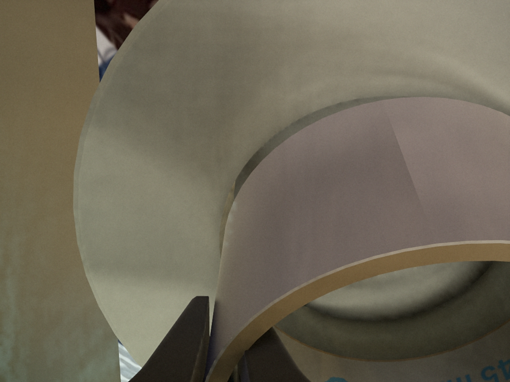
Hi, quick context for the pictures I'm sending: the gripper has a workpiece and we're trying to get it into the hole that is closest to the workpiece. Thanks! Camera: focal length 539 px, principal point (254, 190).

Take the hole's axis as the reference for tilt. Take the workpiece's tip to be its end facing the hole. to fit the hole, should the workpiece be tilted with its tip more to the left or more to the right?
right
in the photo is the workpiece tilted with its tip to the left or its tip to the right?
left
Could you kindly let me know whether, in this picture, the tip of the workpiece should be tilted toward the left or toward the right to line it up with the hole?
The tip should be tilted toward the right.
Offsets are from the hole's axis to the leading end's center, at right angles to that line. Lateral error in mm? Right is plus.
4 mm
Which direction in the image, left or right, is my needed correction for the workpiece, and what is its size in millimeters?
Left, 4 mm
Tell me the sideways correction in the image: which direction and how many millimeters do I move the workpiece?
Left, 4 mm
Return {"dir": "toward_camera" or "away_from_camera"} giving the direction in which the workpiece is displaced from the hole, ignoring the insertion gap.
{"dir": "toward_camera"}
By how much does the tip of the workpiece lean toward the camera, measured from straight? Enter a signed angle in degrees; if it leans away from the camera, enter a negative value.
9.5°
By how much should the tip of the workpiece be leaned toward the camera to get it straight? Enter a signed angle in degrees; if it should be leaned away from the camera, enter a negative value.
-9.5°
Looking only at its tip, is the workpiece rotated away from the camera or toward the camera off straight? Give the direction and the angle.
Toward the camera, 9.5°
